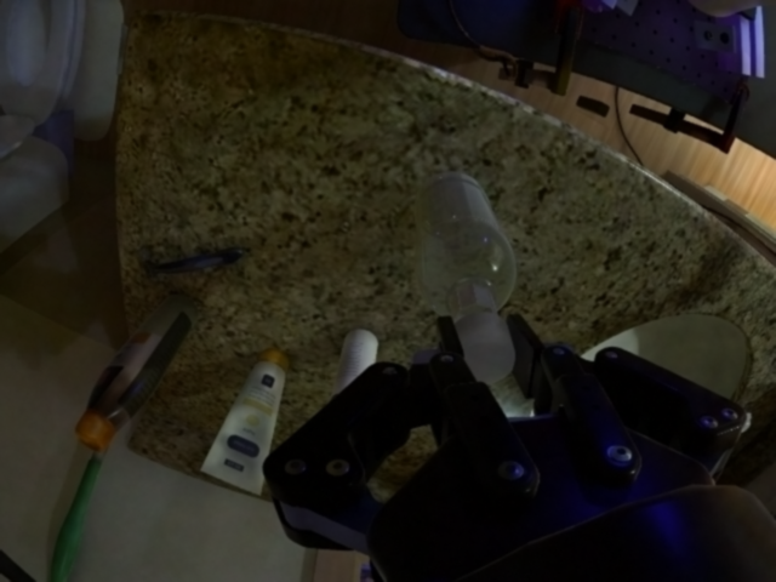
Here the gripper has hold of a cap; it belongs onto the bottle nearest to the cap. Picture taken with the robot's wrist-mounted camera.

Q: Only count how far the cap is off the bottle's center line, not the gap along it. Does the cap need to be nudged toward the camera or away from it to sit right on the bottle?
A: Away from it
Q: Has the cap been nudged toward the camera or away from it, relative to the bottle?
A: Toward it
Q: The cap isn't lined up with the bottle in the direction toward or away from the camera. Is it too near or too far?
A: Too near
